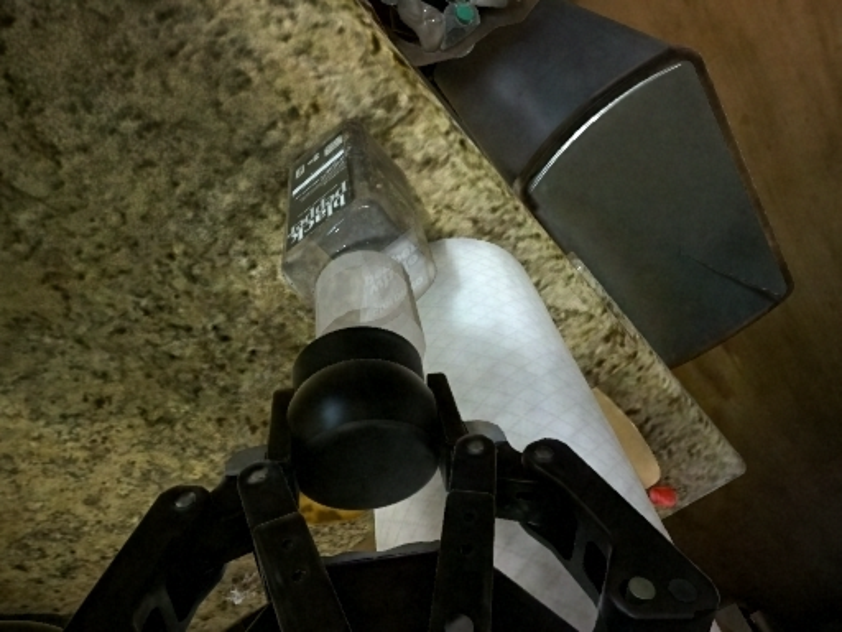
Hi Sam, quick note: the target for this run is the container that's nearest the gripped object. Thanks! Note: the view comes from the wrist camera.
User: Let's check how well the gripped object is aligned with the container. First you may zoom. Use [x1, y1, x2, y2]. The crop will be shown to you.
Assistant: [240, 250, 490, 500]
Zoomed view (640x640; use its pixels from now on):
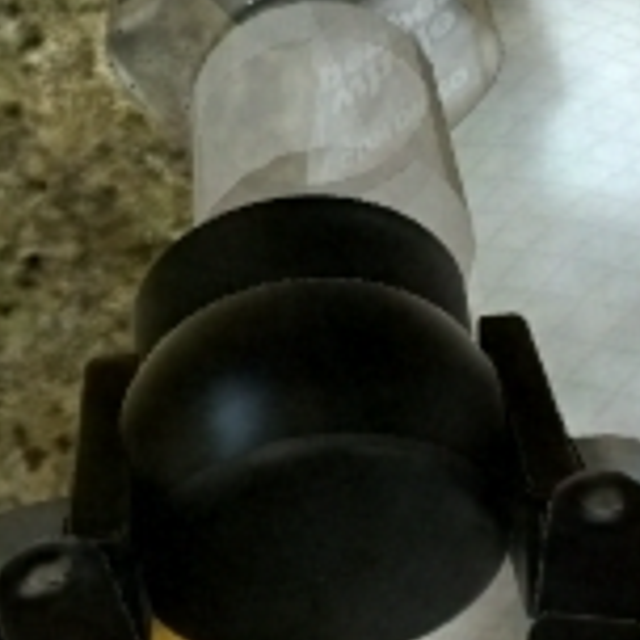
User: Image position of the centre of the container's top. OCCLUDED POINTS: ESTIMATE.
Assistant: (336, 260)
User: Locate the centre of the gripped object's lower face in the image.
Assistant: (302, 317)
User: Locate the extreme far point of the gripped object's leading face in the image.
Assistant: (315, 424)
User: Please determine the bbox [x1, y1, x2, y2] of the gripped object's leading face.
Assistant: [131, 193, 466, 426]
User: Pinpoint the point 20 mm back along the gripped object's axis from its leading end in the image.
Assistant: (313, 426)
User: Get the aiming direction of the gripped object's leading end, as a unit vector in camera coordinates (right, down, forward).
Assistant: [-0.16, -0.65, 0.75]
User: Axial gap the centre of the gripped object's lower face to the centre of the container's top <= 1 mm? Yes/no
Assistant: No
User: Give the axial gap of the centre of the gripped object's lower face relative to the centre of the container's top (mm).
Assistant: 9.3
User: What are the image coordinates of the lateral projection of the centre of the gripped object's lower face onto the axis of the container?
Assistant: (341, 302)
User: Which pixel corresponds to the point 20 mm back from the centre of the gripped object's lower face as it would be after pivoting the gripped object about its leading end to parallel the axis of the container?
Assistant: (311, 418)
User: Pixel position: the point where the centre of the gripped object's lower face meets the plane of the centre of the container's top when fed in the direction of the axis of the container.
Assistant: (298, 275)
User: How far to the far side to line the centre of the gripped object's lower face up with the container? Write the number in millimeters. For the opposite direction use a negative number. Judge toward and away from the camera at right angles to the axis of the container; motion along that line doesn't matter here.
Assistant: -2.1
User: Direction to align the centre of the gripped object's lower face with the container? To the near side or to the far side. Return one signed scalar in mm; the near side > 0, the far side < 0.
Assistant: 2.1
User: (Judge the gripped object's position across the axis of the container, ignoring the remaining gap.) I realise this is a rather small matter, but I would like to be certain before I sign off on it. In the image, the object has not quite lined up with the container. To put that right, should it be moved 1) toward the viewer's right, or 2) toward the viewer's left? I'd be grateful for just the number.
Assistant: 1
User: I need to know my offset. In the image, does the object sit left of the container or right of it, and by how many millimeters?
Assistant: Left of it, 5.8 mm
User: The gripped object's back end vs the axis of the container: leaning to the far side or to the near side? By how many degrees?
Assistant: 5° to the far side
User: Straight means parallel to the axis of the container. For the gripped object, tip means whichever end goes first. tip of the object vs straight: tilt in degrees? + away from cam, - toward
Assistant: -5°
